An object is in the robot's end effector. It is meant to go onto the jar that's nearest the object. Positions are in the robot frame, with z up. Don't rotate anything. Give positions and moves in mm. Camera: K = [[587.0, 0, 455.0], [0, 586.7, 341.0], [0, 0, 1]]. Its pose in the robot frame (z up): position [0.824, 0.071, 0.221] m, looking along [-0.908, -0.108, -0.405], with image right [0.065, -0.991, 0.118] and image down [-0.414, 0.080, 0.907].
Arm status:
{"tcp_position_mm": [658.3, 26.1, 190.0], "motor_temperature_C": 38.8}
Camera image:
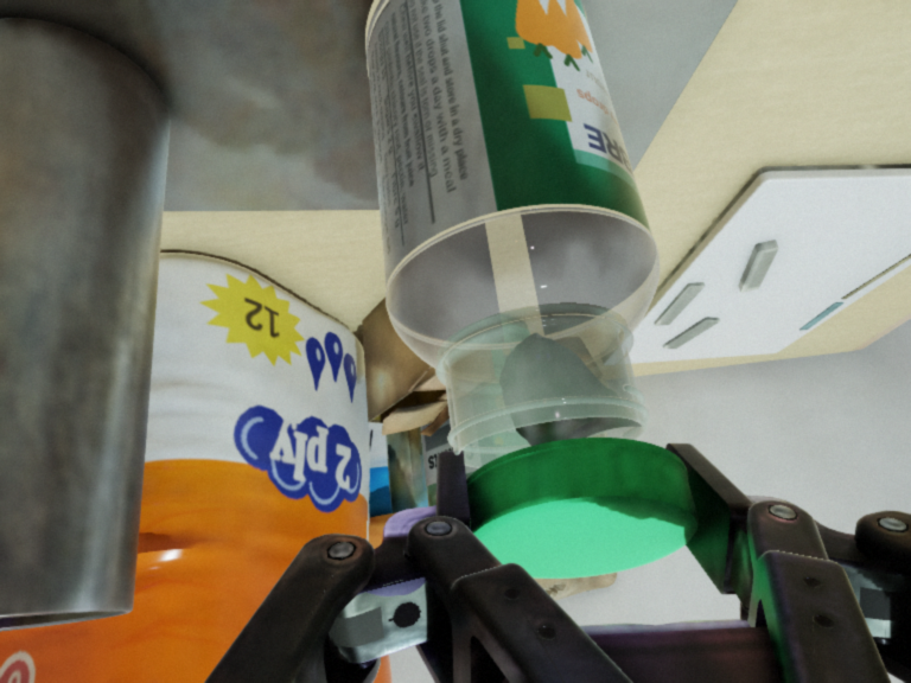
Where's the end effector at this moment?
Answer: [658.3, 26.1, 190.0]
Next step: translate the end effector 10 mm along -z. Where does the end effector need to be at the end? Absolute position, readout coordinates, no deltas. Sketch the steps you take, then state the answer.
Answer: Now at [658.3, 26.1, 190.0]
Move by [0.0, 0.0, -10.0]
x: 658.3 + 0.0 = 658.3
y: 26.1 + 0.0 = 26.1
z: 190.0 - 10.0 = 180.0
Final answer: [658.3, 26.1, 180.0]
